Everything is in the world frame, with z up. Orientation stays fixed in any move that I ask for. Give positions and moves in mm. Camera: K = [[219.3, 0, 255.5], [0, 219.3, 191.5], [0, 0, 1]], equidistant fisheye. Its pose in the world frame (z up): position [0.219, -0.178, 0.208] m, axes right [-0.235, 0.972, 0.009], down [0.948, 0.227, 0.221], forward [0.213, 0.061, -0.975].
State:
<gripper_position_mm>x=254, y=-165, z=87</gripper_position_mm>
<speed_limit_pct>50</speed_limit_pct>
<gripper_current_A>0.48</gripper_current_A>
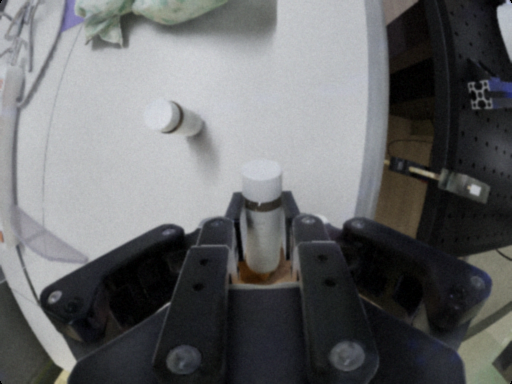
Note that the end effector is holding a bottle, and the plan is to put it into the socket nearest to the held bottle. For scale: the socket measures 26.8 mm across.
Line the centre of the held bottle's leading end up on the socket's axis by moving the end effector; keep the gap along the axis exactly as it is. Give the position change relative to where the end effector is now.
x=3, y=-7, z=3

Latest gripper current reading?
0.48 A
